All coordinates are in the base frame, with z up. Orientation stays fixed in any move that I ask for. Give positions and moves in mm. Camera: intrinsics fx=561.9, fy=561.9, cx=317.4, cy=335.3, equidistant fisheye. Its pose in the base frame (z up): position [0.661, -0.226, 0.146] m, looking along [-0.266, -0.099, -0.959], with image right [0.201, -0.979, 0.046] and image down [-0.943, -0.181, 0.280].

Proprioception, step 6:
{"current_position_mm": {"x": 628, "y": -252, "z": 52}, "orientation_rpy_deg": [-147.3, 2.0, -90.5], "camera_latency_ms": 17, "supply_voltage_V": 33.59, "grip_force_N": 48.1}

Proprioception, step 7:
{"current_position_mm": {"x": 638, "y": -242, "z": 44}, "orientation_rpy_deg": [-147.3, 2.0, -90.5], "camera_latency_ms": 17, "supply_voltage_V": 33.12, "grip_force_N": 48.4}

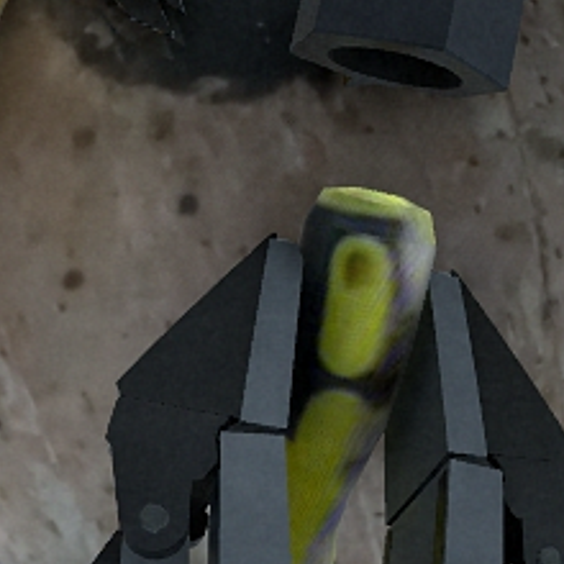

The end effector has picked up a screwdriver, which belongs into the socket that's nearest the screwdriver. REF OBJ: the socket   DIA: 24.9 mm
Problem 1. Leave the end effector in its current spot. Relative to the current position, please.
{"x": 0, "y": 0, "z": 0}

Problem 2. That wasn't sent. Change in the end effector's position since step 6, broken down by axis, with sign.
{"x": 10, "y": 10, "z": -8}
